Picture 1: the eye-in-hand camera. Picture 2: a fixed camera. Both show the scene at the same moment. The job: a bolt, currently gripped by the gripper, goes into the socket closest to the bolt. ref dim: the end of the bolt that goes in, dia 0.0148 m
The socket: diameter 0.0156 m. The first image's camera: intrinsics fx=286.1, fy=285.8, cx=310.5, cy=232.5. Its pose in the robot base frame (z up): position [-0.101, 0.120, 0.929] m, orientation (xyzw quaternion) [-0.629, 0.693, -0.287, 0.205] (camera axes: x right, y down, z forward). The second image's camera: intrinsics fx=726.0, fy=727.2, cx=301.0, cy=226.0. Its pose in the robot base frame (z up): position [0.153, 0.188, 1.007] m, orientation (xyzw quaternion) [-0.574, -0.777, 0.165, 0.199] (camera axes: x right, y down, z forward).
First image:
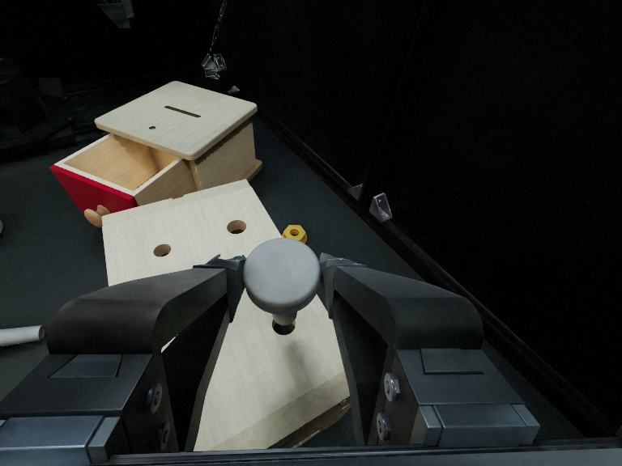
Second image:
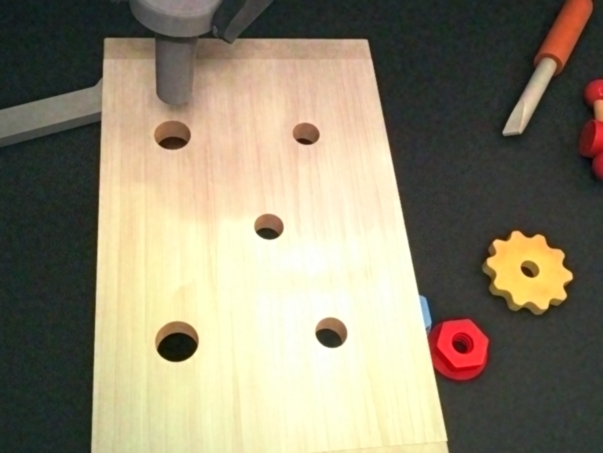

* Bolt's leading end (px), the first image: (284, 313)
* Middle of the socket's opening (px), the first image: (283, 323)
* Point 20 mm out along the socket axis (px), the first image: (284, 309)
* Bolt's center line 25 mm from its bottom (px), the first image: (283, 296)
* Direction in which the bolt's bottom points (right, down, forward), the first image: [-0.05, 0.58, 0.81]
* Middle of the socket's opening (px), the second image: (172, 134)
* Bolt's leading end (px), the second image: (174, 92)
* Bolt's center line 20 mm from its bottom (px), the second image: (175, 56)
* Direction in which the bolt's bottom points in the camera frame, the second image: [-0.17, 0.55, 0.82]
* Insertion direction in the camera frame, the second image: [-0.12, 0.49, 0.87]
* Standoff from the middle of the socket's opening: 23.7 mm
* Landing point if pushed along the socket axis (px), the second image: (175, 127)
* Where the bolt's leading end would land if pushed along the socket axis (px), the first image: (284, 329)

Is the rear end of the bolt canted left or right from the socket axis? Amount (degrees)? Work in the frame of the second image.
3.8° right

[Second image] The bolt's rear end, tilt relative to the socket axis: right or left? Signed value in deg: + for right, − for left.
+3.8

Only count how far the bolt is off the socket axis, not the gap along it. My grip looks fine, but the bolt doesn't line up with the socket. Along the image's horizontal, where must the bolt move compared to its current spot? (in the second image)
To the left of it.

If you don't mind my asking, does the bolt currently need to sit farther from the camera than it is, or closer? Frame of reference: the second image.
closer

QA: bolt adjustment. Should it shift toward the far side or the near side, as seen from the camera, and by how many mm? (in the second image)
Near side, 3.9 mm

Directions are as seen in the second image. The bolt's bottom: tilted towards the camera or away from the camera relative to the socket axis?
Towards

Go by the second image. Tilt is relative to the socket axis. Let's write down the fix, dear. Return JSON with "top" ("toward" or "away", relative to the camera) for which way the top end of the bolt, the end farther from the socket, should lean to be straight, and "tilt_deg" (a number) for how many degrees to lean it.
{"top": "toward", "tilt_deg": 4.1}

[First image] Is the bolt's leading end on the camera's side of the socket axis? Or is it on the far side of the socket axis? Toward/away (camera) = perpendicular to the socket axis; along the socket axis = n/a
Camera's side
